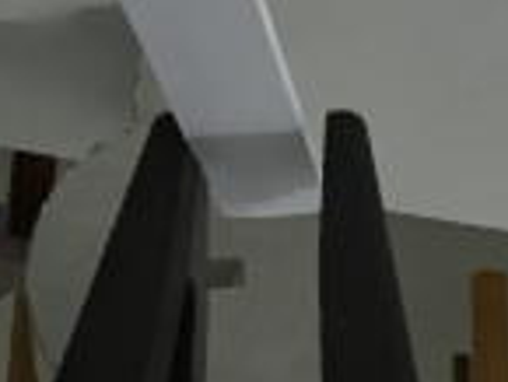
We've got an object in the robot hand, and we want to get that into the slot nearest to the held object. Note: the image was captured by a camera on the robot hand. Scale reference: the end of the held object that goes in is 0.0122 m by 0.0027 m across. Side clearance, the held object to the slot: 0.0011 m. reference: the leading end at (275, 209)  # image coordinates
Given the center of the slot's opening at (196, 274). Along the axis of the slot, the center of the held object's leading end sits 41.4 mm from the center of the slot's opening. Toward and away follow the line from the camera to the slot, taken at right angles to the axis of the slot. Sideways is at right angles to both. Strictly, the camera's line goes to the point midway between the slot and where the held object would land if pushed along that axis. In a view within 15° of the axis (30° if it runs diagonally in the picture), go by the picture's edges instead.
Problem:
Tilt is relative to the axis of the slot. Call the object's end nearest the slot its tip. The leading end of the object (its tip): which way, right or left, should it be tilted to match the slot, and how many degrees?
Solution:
Left, 9°

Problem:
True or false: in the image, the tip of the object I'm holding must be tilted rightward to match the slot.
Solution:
False

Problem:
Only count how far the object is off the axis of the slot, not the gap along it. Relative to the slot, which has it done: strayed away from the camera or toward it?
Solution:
toward

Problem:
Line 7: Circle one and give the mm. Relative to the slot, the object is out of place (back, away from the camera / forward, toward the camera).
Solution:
Forward, toward the camera, 0.9 mm

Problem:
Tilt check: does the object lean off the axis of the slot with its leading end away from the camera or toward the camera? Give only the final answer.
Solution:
Away

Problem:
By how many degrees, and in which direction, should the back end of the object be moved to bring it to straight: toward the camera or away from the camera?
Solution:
9°, away from the camera
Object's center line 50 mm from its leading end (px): (238, 72)
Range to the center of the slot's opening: 19.7 cm
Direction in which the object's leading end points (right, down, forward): [0.13, 0.23, 0.96]
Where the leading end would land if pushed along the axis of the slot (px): (235, 296)
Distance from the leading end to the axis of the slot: 6.4 mm
